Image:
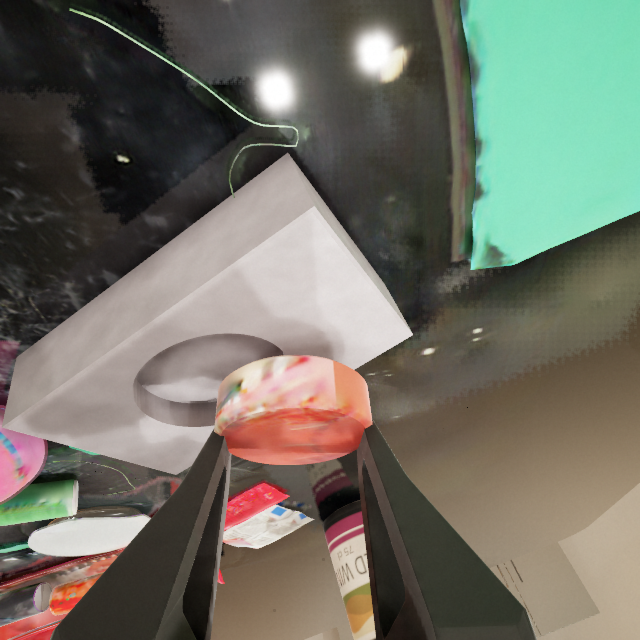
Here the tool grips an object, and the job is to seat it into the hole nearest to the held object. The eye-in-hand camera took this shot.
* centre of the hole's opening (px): (215, 385)
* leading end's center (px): (293, 391)
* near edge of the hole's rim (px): (198, 336)
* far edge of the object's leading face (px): (297, 421)
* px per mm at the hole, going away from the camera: 1.6
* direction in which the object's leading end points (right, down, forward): [-0.05, -0.80, 0.60]
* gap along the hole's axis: 9.3 mm
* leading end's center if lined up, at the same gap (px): (219, 407)
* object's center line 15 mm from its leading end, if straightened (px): (304, 428)
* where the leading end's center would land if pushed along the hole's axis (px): (287, 370)
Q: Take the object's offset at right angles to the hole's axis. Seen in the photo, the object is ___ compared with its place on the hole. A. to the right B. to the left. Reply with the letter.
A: A
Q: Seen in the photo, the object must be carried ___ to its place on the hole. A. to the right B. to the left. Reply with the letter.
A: B
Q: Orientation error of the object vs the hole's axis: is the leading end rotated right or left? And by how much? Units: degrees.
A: right, 13°
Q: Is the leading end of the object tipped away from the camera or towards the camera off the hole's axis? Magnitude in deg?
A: towards, 5°
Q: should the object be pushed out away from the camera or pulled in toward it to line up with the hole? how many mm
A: pulled in toward the camera, 1.8 mm
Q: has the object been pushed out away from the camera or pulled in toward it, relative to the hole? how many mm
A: pushed out away from the camera, 1.8 mm
